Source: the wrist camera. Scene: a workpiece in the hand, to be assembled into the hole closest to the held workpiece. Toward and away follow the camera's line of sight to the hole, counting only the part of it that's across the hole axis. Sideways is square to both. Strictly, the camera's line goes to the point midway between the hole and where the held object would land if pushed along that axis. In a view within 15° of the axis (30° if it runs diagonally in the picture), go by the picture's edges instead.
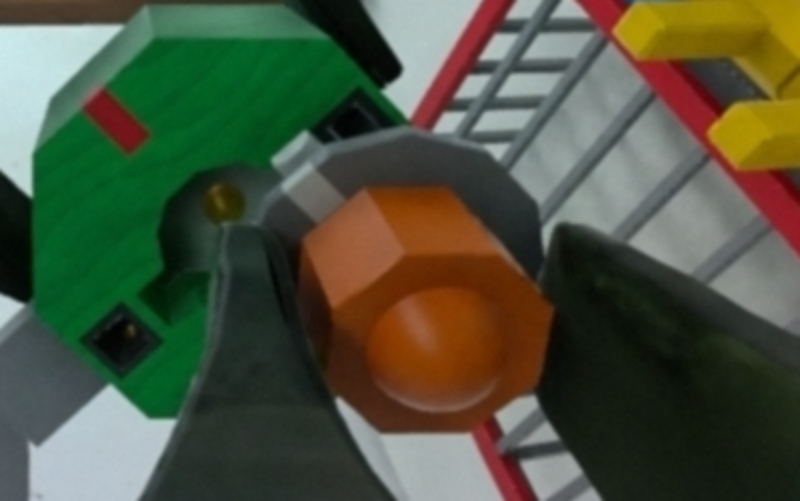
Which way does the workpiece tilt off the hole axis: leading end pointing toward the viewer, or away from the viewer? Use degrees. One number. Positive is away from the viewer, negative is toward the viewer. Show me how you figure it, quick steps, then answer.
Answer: If it were straight, the workpiece would be seen about 26° from end-on
It's seen about 33° from end-on
Its rear end leans 33 - 26 = 7° away from the viewer, so its leading end points toward the viewer
So: -7
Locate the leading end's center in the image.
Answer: (361, 214)
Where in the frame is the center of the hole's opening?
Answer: (235, 238)
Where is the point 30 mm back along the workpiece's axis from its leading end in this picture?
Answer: (432, 337)
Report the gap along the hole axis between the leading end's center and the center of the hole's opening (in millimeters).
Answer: 7.0 mm
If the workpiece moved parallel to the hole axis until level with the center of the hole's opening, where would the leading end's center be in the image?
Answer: (349, 199)
